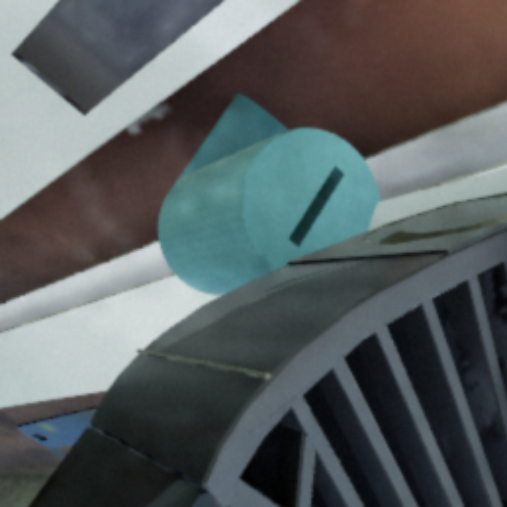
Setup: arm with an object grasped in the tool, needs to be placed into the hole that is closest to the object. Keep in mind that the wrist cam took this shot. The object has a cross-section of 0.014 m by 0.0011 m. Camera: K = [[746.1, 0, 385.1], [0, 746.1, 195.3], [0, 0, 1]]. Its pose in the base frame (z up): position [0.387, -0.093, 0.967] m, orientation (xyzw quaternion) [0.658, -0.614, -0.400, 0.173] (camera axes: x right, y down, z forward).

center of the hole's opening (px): [317, 205]
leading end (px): [364, 245]
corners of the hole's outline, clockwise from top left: [335, 165], [344, 174], [298, 247], [288, 238]
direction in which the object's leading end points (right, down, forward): [-0.61, 0.17, 0.78]
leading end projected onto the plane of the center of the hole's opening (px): [314, 253]
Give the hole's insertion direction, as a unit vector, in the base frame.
[-0.64, 0.74, -0.20]
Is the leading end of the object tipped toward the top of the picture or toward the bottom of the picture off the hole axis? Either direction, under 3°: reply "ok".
ok
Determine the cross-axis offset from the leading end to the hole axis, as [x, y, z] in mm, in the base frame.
[3.9, 1.6, -6.5]
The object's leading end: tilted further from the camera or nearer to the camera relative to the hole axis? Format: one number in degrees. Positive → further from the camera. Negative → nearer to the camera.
-1.5
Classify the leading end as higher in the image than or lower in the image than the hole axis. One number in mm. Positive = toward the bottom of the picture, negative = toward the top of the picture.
7.4
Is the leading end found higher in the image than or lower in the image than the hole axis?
lower
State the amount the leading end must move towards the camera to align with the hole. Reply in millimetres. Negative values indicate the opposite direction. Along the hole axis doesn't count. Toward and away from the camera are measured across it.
-2.3
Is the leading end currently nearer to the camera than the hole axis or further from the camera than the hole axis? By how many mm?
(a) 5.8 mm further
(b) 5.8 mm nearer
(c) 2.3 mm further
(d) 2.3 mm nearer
d
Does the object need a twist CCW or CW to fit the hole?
It needs an 8.0° twist CW.
